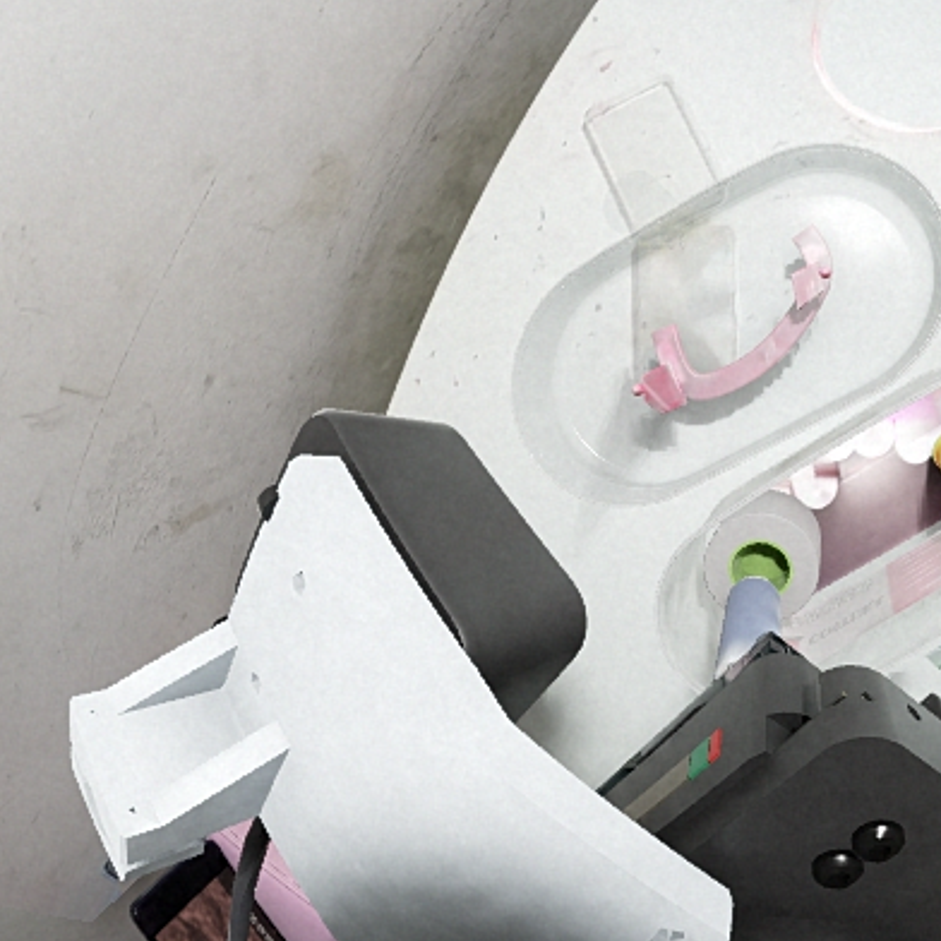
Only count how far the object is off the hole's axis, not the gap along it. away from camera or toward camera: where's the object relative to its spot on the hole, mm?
away from camera, 3.5 mm
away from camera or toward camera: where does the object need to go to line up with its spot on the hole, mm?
toward camera, 3.5 mm
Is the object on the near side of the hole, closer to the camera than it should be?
No
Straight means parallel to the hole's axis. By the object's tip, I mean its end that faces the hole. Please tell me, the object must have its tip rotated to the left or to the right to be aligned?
To the right.
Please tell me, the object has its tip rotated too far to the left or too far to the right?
Too far to the left.
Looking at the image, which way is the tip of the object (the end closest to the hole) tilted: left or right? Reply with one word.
left
